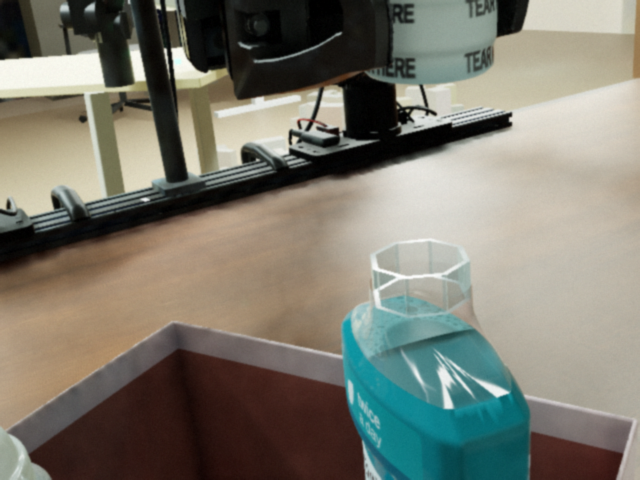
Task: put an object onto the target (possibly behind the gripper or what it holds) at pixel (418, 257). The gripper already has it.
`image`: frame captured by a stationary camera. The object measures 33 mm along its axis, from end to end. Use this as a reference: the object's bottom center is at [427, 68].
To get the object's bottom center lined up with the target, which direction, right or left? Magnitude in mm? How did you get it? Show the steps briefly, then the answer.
Bottom at [427, 68], target at [418, 257]
Gap along the axis ≈ 47.5 mm
Pushed straight on, it lands at [434, 248]
Its miss has a component of 16.6 px right
Scale that way ≈ 3.83 px/mm
Offset = 16.6 / 3.83 = 4.3 mm
=> 4.3 mm left
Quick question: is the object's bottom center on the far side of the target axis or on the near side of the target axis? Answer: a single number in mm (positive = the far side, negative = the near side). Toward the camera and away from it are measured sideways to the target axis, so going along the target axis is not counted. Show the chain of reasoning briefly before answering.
Bottom at [427, 68], target at [418, 257]
Gap along the axis ≈ 47.5 mm
Pushed straight on, it lands at [434, 248]
Its miss has a component of 8.3 px to the far side
Scale that way ≈ 1.47 px/mm
Offset = 8.3 / 1.47 = 5.6 mm
=> +5.6
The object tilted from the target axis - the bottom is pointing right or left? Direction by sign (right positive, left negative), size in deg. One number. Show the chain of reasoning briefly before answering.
Bottom at [427, 68]
10 mm back along its center line: [426, 26]
If it were straight, that would be at [425, 26]
The difference has a component of 1.3 px right
At about 4.25 px/mm, that's 1.3 / 4.25 = 0.3 mm
Its rear end leans asin(0.3 / 10) = 2° that way, so its bottom points left
=> -2
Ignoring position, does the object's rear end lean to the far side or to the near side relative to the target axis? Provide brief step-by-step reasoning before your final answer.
If it were straight, the object would be seen about 81° from end-on
It's seen about 76° from end-on
Its rear end leans 81 - 76 = 5° to the near side, so its bottom points to the far side
=> near side
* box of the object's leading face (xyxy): [362, 53, 493, 85]
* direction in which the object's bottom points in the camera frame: [0.07, 0.89, 0.44]
